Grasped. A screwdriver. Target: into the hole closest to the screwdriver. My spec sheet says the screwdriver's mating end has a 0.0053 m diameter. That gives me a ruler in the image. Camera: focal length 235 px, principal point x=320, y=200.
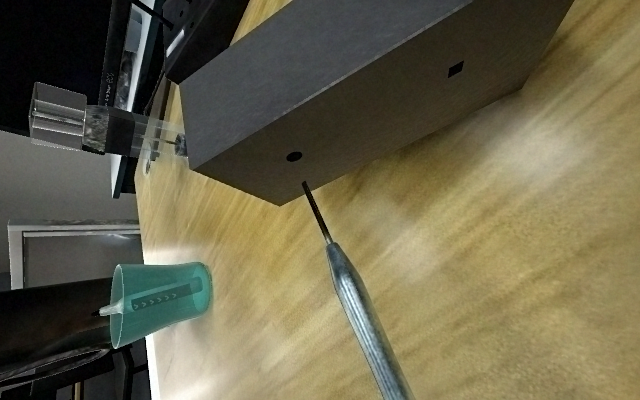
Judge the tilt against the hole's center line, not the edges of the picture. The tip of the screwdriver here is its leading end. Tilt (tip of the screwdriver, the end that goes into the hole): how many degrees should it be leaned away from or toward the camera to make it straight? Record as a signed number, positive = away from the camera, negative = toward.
-12°
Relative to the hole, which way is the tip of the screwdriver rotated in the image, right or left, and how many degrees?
Left, 4 degrees
